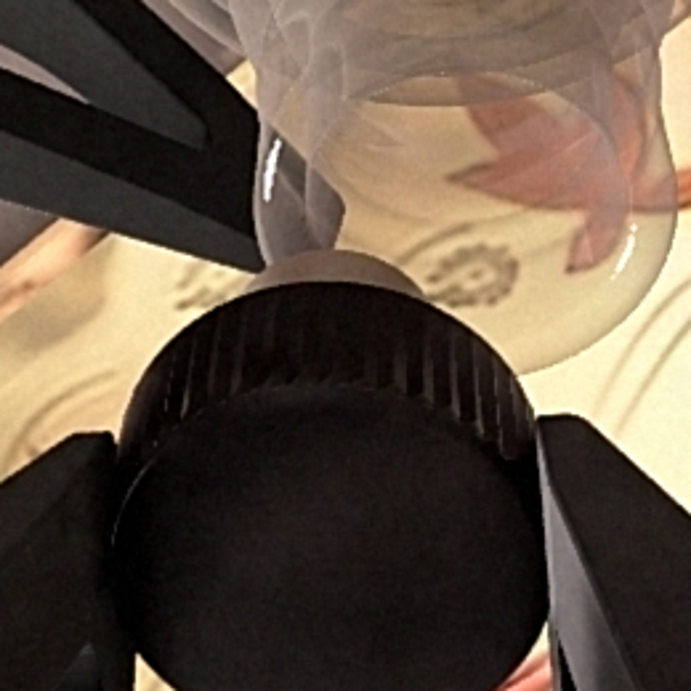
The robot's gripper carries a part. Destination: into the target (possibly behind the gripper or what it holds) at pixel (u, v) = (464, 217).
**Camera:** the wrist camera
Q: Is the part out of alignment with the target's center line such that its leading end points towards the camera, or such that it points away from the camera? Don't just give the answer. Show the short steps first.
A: If it were straight, the part would be seen about 36° from end-on
It's seen about 33° from end-on
Its tail end leans 36 - 33 = 3° towards the camera, so its leading end points away from the camera
Answer: away

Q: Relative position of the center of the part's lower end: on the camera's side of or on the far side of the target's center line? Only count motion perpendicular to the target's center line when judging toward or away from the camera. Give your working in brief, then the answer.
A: Leading end at (333, 332), target at (464, 217)
Gap along the axis ≈ 1.1 mm
Pushed straight in, it lands at (334, 323)
Its miss has a component of 107.5 px away from the camera
Scale that way ≈ 11.53 px/mm
Offset = 107.5 / 11.53 = 9.3 mm
Answer: far side

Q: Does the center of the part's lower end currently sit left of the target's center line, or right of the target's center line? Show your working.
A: Leading end at (333, 332), target at (464, 217)
Gap along the axis ≈ 1.1 mm
Pushed straight in, it lands at (334, 323)
Its miss has a component of 130.2 px left
Scale that way ≈ 13.9 px/mm
Offset = 130.2 / 13.9 = 9.4 mm
Answer: left

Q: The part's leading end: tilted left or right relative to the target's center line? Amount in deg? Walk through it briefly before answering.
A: Leading end at (333, 332)
20 mm back along its center line: (328, 504)
If it were straight, that would be at (325, 514)
The difference has a component of 3.1 px right
At about 15.57 px/mm, that's 3.1 / 15.57 = 0.2 mm
Its tail end leans asin(0.2 / 20) = 1° that way, so its leading end points left
Answer: left, 1°
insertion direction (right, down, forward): [0.10, -0.46, 0.88]
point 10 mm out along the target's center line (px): (468, 298)
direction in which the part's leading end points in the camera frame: [0.09, -0.42, 0.90]
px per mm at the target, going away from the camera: 11.9
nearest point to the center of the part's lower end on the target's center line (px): (464, 225)
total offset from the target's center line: 13.2 mm
